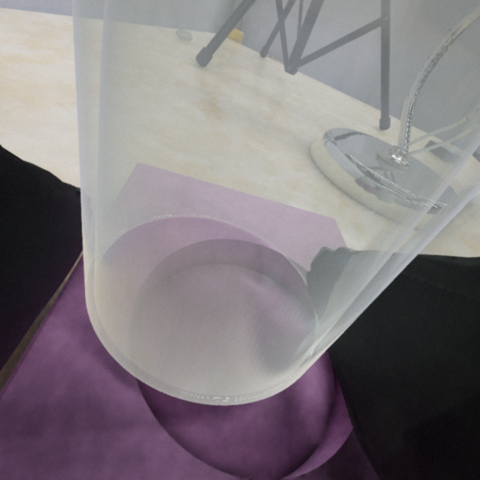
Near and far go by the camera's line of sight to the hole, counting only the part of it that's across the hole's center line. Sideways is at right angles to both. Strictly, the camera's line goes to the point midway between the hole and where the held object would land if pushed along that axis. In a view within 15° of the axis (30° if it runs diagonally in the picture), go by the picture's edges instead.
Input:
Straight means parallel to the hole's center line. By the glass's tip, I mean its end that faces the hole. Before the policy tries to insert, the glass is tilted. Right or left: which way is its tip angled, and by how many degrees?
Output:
Right, 3 degrees
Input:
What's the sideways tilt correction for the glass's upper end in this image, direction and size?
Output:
Right, 3°
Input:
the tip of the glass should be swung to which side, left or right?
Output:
left
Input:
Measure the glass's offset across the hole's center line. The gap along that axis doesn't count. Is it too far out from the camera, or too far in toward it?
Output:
Too far out from the camera, 2.7 mm.
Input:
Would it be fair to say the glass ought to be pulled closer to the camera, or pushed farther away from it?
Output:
pulled
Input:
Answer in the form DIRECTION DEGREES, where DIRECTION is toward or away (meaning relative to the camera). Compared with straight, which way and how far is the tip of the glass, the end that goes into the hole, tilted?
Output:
toward 5
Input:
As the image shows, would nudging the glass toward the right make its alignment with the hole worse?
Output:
No
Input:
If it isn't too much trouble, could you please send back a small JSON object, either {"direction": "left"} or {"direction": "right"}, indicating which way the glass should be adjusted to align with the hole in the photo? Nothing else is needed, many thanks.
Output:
{"direction": "right"}
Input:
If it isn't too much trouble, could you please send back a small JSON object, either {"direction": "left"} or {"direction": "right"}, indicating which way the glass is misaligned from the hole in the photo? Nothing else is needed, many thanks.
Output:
{"direction": "left"}
